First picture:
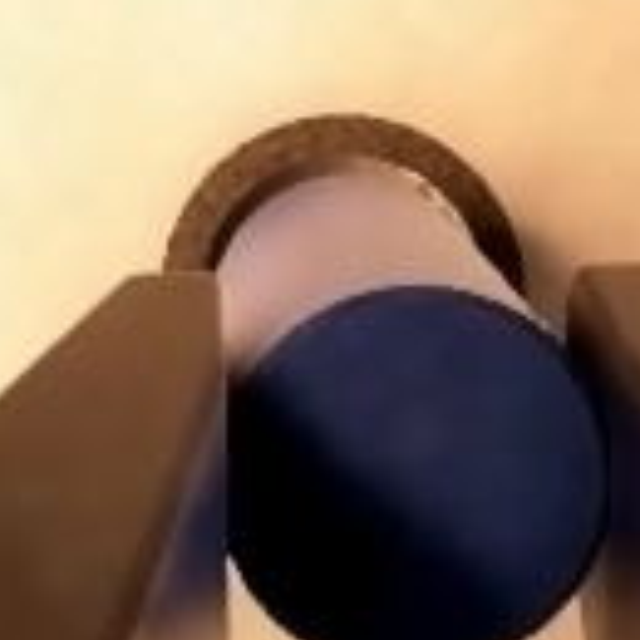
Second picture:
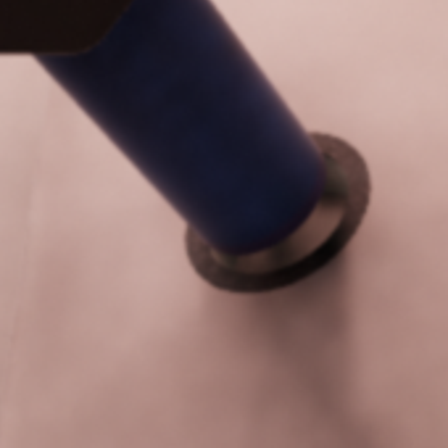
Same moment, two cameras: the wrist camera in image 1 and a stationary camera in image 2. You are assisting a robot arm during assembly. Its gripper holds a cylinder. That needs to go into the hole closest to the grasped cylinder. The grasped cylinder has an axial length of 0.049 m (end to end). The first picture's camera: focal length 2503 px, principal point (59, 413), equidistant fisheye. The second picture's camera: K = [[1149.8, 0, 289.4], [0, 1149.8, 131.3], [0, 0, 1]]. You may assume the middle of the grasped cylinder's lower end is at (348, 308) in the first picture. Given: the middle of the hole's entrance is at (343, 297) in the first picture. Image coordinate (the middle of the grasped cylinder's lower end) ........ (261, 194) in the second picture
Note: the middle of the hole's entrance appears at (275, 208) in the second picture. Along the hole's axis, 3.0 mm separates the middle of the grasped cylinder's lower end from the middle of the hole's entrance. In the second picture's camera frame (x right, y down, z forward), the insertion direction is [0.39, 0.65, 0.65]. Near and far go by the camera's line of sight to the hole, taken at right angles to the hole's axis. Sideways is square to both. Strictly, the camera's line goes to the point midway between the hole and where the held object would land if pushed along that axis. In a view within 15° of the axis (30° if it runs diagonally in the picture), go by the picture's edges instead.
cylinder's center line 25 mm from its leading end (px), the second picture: (137, 43)
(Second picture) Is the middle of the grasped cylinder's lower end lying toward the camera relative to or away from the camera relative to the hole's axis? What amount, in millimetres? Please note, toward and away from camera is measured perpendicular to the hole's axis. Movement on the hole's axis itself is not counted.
toward, 0.1 mm
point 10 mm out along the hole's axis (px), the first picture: (350, 309)
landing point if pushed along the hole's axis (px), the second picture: (272, 211)
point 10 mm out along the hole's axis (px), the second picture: (237, 149)
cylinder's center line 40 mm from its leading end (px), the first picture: (403, 440)
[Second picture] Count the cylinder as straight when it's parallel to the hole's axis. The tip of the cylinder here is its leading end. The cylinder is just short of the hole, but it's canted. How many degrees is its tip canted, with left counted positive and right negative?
-4°
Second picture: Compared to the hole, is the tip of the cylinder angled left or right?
Right.
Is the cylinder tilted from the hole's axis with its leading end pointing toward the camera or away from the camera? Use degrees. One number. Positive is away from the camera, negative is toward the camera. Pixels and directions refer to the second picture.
+1
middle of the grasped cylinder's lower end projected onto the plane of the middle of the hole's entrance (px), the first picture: (346, 305)
